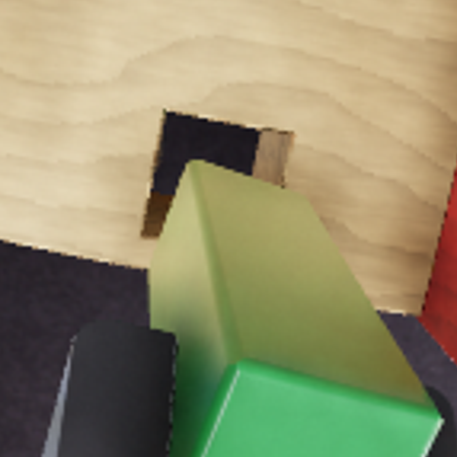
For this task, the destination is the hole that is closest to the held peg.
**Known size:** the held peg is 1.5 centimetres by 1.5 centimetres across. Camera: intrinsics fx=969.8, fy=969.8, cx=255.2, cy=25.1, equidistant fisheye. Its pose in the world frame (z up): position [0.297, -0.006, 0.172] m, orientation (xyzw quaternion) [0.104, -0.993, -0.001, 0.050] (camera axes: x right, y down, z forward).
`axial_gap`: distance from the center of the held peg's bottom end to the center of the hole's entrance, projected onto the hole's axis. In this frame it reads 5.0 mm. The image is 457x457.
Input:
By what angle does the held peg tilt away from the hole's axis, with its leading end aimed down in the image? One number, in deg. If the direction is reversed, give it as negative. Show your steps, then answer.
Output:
Leading end at (228, 234)
30 mm back along its center line: (258, 339)
If it were straight, that would be at (253, 312)
The difference has a component of 27.4 px down in the image
At about 10.88 px/mm, that's 27.4 / 10.88 = 2.5 mm
Its back end leans asin(2.5 / 30) = 5° that way, so its leading end points up in the image
=> -5

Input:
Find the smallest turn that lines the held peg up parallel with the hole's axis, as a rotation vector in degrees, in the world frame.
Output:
[5, 2, 0]

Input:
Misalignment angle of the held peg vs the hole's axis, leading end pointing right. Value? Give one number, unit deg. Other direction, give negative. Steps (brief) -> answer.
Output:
Leading end at (228, 234)
30 mm back along its center line: (258, 339)
If it were straight, that would be at (253, 312)
The difference has a component of 5.2 px right
At about 11.61 px/mm, that's 5.2 / 11.61 = 0.4 mm
Its back end leans asin(0.4 / 30) = 1° that way, so its leading end points left
=> -1

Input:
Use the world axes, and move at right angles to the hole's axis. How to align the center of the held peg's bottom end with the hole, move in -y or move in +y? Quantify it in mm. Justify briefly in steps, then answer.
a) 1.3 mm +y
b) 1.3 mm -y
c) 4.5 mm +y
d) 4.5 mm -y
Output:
Move right ≈ -1.0 mm, along [-0.98, -0.21, 0.00]
Move down in the image ≈ -4.8 mm, along [-0.21, 0.98, 0.00]
y: -1.0 × -0.21 + -4.8 × 0.98 = -4.5 mm
=> d

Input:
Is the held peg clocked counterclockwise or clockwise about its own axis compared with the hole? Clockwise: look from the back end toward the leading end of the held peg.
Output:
Clockwise

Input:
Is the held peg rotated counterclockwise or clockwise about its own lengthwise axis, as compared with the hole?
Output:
Clockwise

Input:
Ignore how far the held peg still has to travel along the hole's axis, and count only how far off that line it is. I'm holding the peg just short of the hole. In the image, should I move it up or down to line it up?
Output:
up

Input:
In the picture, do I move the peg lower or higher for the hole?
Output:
Move it higher in the picture.

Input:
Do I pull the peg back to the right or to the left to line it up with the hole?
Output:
left

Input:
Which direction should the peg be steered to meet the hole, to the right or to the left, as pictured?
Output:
It should be steered to the left.
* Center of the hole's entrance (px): (216, 185)
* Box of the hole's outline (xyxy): [140, 109, 293, 258]
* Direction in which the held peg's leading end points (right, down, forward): [-0.11, -0.10, 0.99]
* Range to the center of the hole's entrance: 11.7 cm
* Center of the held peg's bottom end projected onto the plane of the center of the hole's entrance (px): (225, 224)
